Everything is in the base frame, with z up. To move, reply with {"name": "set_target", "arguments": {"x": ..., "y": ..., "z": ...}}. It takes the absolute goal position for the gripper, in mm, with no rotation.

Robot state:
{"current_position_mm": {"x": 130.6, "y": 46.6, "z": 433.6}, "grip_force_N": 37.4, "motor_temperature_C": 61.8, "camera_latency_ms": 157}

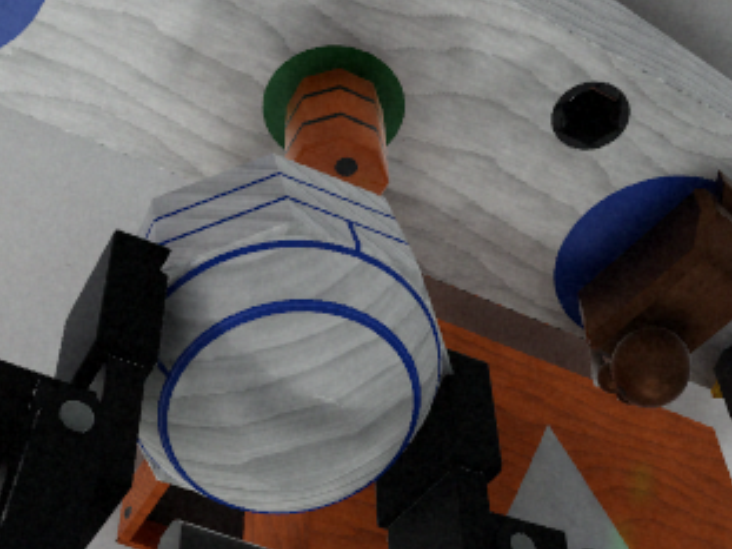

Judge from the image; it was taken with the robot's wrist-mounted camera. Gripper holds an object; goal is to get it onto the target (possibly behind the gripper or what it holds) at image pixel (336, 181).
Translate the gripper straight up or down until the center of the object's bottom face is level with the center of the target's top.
{"name": "set_target", "arguments": {"x": 130.6, "y": 46.6, "z": 403.7}}

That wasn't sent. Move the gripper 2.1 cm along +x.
{"name": "set_target", "arguments": {"x": 151.6, "y": 46.6, "z": 433.6}}
